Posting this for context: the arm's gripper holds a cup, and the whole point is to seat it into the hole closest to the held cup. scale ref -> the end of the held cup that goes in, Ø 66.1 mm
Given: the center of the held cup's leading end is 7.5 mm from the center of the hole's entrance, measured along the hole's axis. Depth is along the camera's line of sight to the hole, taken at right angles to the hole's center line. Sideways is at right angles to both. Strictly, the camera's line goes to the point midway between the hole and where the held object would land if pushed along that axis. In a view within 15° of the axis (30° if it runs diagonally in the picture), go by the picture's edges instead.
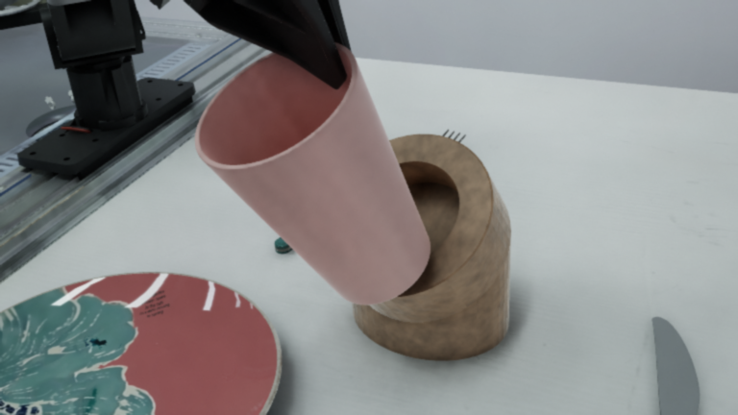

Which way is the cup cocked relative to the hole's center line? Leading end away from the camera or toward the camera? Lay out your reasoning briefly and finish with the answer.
Leading end at (382, 262)
50 mm back along its center line: (344, 205)
If it were straight, that would be at (346, 223)
The difference has a component of 17.1 px away from the camera
At about 1.5 px/mm, that's 17.1 / 1.5 = 11.4 mm
Its rear end leans asin(11.4 / 50) = 13° that way, so its leading end points toward the camera
Final answer: Toward

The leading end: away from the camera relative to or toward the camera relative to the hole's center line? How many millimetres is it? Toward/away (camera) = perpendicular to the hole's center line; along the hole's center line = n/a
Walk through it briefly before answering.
Leading end at (382, 262), hole at (403, 211)
Gap along the axis ≈ 7.5 mm
Pushed straight in, it lands at (386, 267)
Its miss has a component of 32.5 px toward the camera
Scale that way ≈ 1.42 px/mm
Offset = 32.5 / 1.42 = 22.9 mm
Final answer: 22.9 mm toward

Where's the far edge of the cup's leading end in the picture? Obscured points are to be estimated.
(359, 235)

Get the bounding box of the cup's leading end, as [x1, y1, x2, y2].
[334, 221, 431, 306]

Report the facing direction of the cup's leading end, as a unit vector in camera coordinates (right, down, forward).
[0.42, 0.64, 0.64]

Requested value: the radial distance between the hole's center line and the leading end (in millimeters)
36.7
